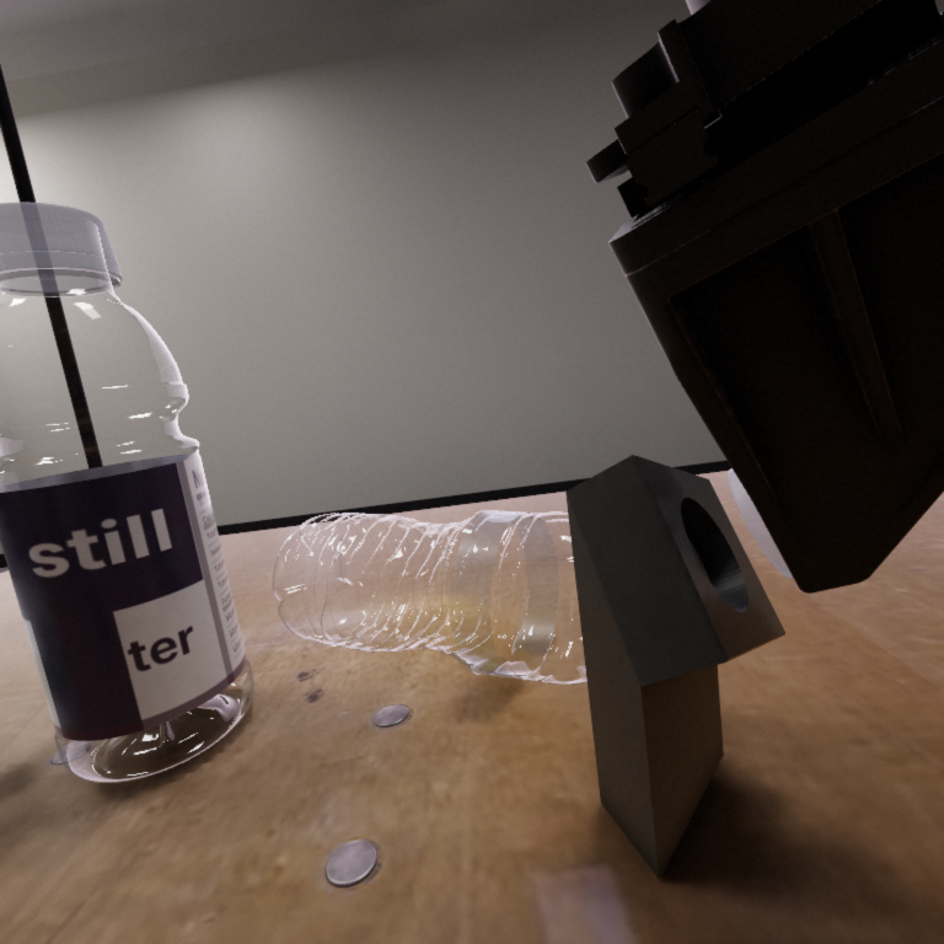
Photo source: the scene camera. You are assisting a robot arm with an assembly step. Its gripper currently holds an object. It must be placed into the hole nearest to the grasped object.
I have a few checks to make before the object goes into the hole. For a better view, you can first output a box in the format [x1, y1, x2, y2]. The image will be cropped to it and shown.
[590, 430, 850, 690]
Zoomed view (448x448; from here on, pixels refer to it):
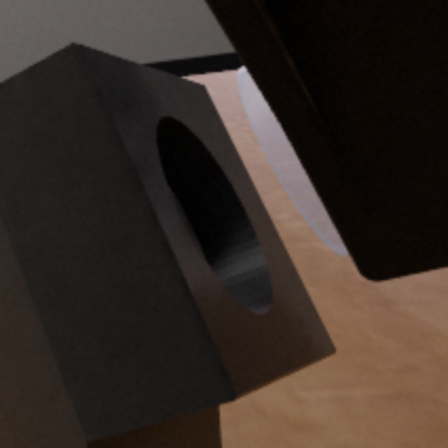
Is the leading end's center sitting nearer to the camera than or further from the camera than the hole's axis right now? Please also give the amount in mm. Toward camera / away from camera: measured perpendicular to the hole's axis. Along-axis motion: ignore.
0 mm
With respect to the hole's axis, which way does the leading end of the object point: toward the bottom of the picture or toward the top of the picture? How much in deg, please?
0.3° down
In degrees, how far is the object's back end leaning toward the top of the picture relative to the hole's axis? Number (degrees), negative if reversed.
0.3
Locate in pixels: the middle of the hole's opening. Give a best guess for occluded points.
(215, 211)
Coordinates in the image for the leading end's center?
(294, 158)
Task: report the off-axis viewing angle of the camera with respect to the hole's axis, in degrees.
74.4
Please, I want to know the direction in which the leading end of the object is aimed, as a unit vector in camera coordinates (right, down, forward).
[-0.70, 0.46, 0.55]
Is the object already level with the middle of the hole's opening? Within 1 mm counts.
no
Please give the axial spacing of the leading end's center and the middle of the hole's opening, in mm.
13
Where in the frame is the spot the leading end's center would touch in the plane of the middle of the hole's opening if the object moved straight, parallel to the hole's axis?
(205, 194)
